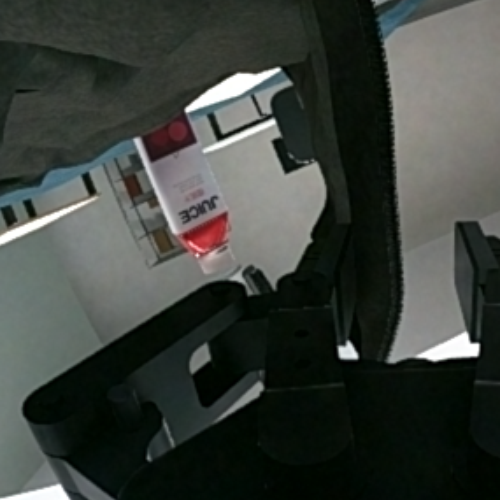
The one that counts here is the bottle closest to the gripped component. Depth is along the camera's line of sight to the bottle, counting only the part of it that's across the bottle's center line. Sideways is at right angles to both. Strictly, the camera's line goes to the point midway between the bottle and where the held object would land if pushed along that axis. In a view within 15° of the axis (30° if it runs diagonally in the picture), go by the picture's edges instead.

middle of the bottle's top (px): (219, 266)
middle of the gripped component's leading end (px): (224, 274)
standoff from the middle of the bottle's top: 9.7 mm
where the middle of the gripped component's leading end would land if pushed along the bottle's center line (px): (220, 265)
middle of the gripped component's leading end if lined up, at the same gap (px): (223, 274)
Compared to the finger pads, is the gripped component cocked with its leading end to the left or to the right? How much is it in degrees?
Can't tell exactly from this view: probably between 30.0 degrees left and 45.0 degrees right. I'd look again from closer, or from another side.
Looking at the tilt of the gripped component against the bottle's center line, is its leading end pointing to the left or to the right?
left
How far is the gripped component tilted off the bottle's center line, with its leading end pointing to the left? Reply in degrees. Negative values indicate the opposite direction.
+6.6
